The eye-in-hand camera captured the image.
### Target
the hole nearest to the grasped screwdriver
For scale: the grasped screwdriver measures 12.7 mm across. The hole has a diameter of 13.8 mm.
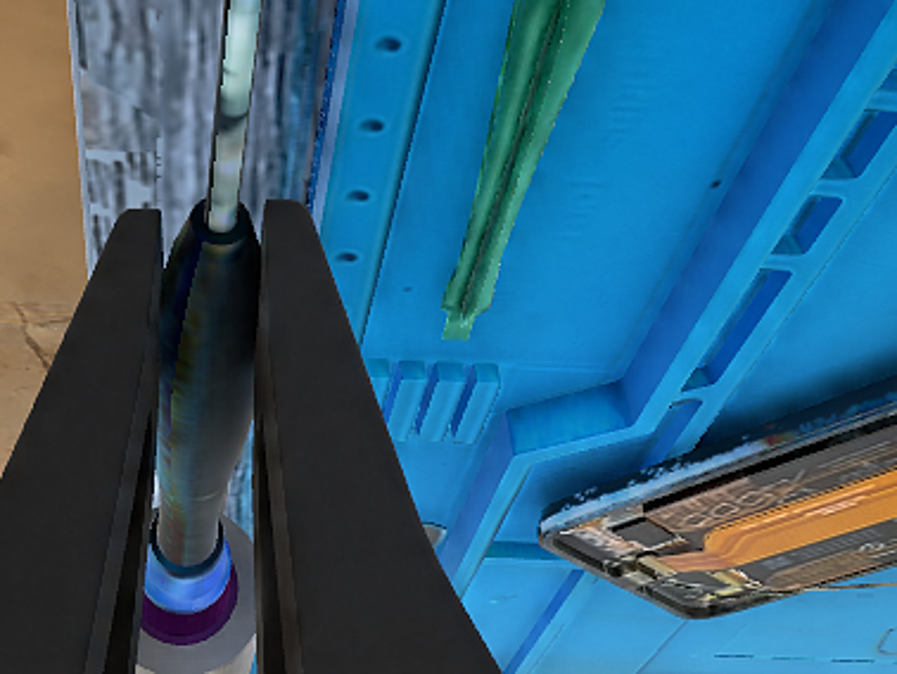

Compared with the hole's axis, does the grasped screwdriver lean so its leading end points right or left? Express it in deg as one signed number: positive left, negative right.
0
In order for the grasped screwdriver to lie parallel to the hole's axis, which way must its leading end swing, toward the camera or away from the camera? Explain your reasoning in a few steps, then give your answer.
Leading end at (183, 566)
50 mm back along its center line: (200, 410)
If it were straight, that would be at (204, 376)
The difference has a component of 33.7 px toward the camera
At about 8.65 px/mm, that's 33.7 / 8.65 = 3.9 mm
Its back end leans asin(3.9 / 50) = 4° that way, so its leading end points away from the camera
=> toward
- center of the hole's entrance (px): (181, 585)
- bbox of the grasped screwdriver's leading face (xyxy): [137, 519, 230, 616]
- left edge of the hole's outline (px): (133, 580)
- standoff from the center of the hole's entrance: 7.6 mm
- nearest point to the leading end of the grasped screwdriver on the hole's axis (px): (184, 564)
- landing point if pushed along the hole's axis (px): (181, 587)
